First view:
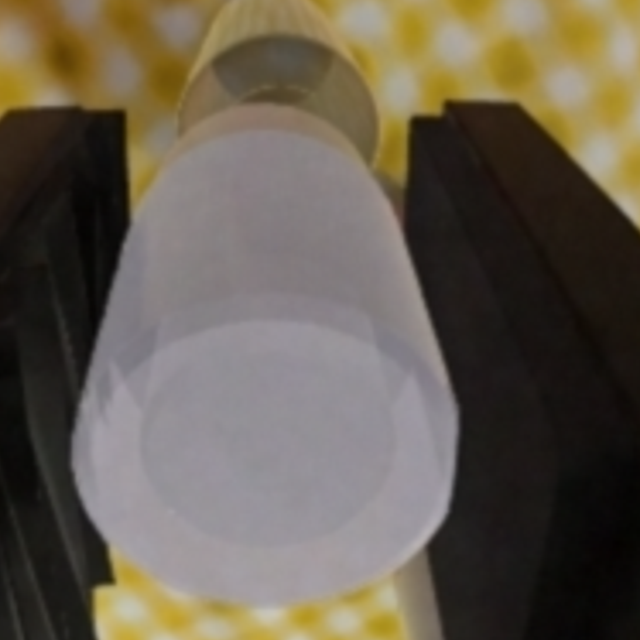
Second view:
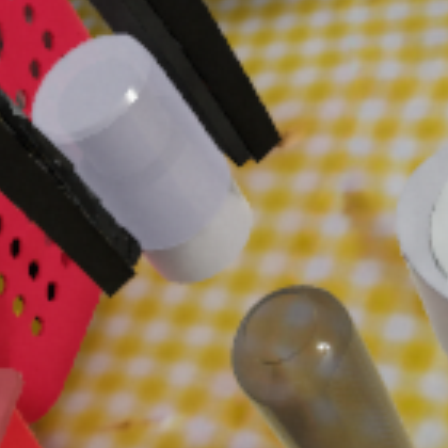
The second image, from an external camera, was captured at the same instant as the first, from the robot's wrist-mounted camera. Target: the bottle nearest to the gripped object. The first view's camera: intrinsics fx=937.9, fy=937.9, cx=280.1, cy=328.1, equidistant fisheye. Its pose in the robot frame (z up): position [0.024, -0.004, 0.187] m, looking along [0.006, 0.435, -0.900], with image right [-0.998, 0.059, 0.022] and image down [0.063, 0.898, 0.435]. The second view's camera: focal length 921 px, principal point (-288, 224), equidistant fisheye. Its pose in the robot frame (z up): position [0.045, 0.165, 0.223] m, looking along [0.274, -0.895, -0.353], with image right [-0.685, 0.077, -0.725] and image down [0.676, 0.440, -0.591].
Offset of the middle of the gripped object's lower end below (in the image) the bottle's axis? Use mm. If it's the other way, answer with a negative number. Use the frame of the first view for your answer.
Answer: -2.5
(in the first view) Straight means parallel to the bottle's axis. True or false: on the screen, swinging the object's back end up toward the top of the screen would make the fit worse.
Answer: False
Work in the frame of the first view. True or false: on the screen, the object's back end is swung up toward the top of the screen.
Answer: False
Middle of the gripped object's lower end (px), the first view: (263, 212)
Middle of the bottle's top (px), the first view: (279, 150)
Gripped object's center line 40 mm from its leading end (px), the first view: (267, 434)
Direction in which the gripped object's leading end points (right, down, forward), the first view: [-0.02, -0.47, 0.88]
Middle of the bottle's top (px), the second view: (278, 324)
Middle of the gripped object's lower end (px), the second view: (199, 233)
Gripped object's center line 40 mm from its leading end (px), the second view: (100, 101)
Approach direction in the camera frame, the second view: [0.72, 0.59, 0.35]
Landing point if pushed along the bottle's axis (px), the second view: (264, 325)
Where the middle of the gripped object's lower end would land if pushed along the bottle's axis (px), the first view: (262, 132)
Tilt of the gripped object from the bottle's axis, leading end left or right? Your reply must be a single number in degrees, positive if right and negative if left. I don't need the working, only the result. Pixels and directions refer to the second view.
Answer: 0
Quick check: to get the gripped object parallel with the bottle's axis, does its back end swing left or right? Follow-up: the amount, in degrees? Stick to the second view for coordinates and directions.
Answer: 0°
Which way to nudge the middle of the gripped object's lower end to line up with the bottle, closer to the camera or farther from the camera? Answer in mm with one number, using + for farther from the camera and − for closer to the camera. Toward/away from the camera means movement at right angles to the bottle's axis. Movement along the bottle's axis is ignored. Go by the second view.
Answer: -2.3
